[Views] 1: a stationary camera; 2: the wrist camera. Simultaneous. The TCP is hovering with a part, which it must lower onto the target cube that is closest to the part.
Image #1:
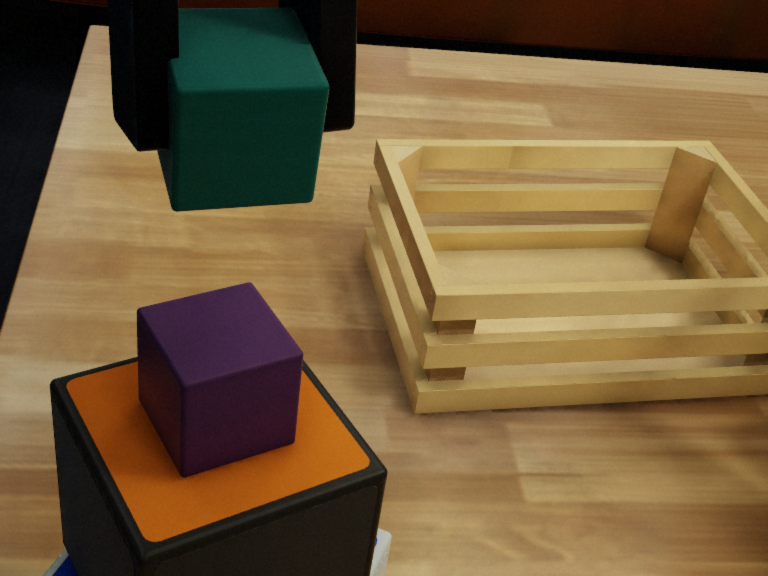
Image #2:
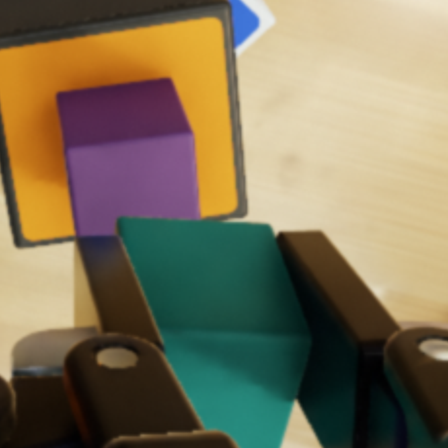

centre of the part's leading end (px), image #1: x=230, y=165
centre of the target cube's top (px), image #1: x=219, y=329
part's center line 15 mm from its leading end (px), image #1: x=235, y=96
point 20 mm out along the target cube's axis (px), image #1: x=222, y=245
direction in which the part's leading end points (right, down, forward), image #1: [-0.16, 0.72, 0.67]
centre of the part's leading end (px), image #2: x=181, y=276
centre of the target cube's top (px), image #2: x=135, y=196
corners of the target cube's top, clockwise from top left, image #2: x=63, y=149, x=195, y=131, x=203, y=242, x=77, y=257
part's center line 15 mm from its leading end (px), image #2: x=198, y=344
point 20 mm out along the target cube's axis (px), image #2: x=151, y=256
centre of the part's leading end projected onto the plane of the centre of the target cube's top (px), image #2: x=150, y=170
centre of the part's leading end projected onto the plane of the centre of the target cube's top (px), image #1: x=224, y=309

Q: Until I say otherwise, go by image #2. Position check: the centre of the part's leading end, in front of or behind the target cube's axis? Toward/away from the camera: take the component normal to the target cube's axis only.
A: in front

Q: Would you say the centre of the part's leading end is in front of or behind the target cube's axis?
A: in front

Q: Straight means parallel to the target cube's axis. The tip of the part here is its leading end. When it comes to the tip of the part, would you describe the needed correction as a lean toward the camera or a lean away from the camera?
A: Away

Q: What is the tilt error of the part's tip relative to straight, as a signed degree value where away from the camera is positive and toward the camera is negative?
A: -6°

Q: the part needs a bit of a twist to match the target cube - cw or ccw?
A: ccw

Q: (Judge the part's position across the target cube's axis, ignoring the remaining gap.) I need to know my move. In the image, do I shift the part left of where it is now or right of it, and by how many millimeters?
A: Left of it, 4.2 mm

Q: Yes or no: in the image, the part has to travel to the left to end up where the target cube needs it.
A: Yes

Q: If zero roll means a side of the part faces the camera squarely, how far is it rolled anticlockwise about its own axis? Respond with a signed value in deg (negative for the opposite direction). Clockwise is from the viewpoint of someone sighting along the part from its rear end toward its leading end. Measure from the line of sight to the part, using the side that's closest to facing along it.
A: -19

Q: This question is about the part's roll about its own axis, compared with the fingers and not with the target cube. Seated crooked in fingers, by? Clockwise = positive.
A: +5°

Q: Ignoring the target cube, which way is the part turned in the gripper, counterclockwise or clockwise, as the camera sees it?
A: It's turned clockwise in the gripper.

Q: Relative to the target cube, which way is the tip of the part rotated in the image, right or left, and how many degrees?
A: Right, 2 degrees

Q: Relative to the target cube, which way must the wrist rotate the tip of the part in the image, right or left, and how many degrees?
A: Left, 2 degrees

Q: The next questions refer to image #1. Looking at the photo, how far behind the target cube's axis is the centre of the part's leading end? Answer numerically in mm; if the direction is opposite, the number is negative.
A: 6.4
